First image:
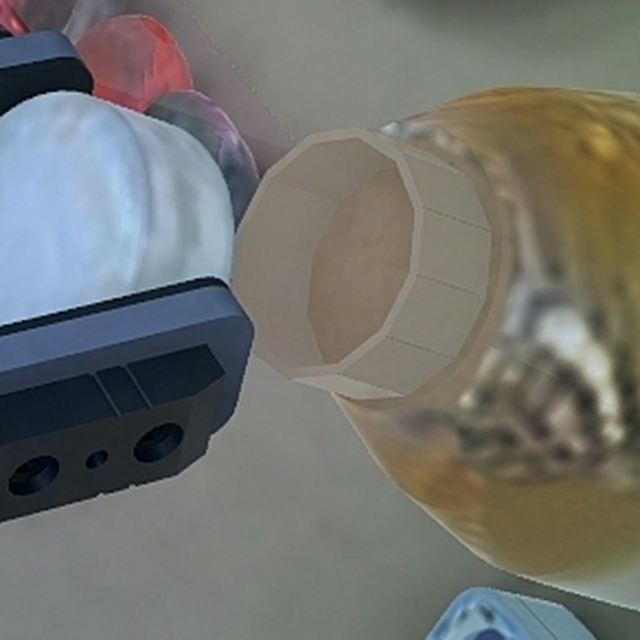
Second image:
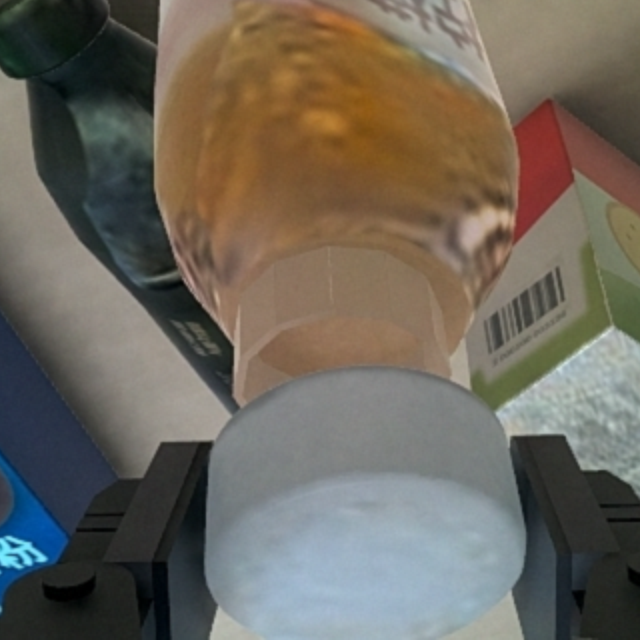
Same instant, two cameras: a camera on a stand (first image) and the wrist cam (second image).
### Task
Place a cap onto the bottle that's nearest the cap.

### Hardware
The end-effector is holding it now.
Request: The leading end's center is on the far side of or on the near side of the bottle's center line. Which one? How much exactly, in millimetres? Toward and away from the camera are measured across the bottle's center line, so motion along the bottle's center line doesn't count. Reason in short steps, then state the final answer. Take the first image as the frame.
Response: The first image: leading end at (125, 274), bottle at (323, 252)
The second image: leading end at (358, 462), bottle at (342, 386)
Let g be the gap along the axis, d the offset away from the first image's camera, and s the offset downward in the first image
s ≈ 10.0 mm
In the first image it looks 22.6 mm out along the axis: 0.7 g + 0.71 d - 0.01 s = 22.6
In the second image it looks 9.9 mm out along the axis: 0.75 g - 0.34 d - 0.57 s = 9.9
Solving: g = 24.4 mm, d = 7.9 mm
So: far side, 7.9 mm

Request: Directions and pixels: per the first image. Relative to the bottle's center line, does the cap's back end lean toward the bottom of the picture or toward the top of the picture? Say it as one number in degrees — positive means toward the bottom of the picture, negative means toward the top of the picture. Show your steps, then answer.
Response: Leading end at (125, 274)
10 mm back along its center line: (66, 255)
If it were straight, that would be at (67, 257)
The difference has a component of 1.2 px toward the top of the picture
At about 8.19 px/mm, that's 1.2 / 8.19 = 0.1 mm
Its back end leans asin(0.1 / 10) = 1° that way, so its leading end points toward the bottom of the picture
So: -1
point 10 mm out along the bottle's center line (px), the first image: (269, 234)
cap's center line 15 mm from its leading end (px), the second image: (366, 563)
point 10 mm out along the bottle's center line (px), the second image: (345, 437)
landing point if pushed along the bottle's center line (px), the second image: (350, 328)
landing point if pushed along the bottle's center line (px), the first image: (259, 313)
